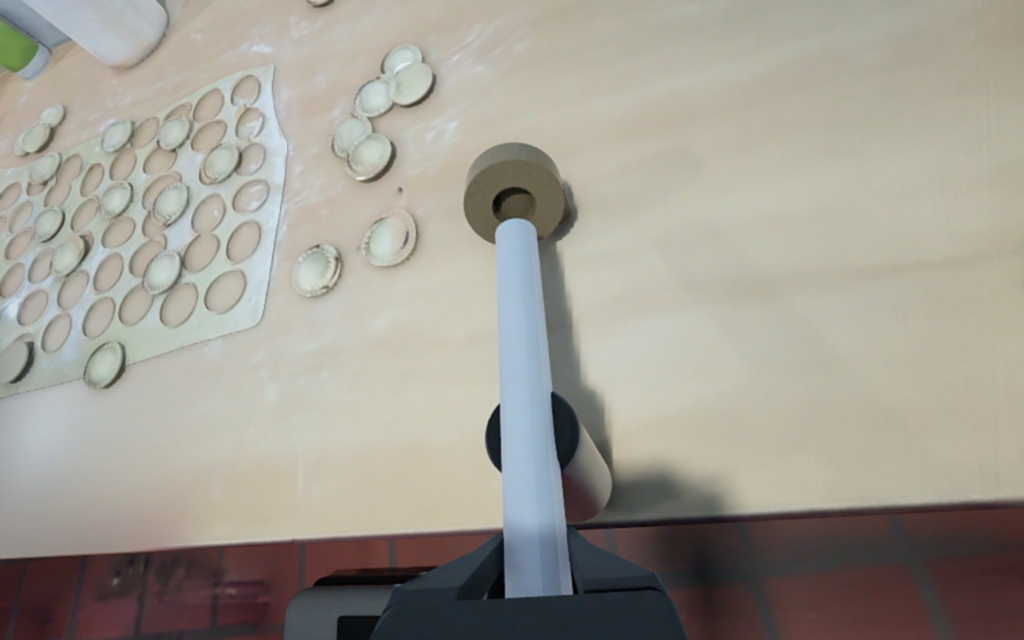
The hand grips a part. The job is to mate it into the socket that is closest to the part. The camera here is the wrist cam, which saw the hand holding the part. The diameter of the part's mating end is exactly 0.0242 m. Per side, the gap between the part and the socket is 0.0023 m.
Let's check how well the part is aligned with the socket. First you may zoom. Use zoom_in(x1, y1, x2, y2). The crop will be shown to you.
zoom_in(380, 110, 650, 380)
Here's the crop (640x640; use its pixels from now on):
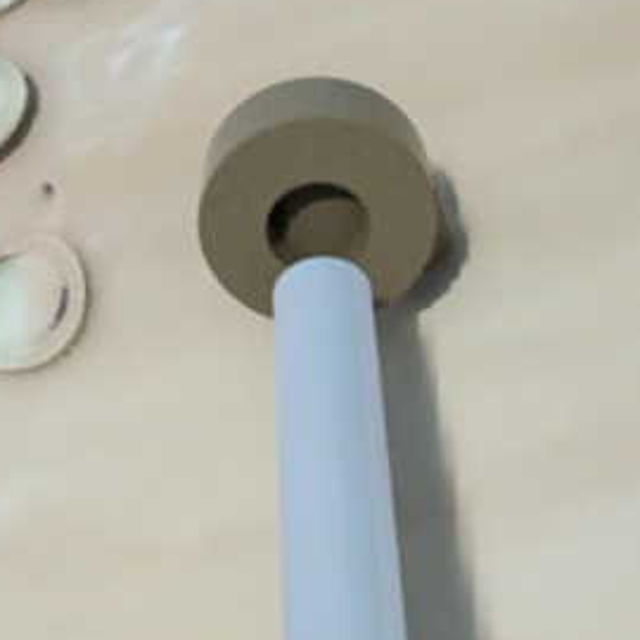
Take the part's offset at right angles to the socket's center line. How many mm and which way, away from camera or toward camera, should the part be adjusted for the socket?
2.8 mm away from the camera.
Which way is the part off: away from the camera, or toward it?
toward
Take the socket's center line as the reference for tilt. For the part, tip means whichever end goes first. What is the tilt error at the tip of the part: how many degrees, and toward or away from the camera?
9° toward the camera
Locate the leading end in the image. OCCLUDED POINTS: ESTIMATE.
(322, 292)
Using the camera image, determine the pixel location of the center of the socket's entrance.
(318, 230)
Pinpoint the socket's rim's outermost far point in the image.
(320, 275)
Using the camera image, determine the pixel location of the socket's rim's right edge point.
(371, 227)
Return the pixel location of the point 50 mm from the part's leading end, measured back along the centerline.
(332, 451)
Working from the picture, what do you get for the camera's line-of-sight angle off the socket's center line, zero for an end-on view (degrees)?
32°
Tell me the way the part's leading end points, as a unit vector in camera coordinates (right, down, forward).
[-0.04, -0.81, 0.58]
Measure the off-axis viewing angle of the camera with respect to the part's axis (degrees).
44°
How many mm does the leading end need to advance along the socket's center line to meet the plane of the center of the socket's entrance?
33.4 mm
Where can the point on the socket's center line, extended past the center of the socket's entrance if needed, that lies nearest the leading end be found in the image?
(322, 302)
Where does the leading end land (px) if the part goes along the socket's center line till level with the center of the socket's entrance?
(318, 221)
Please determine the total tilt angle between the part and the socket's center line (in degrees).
9°
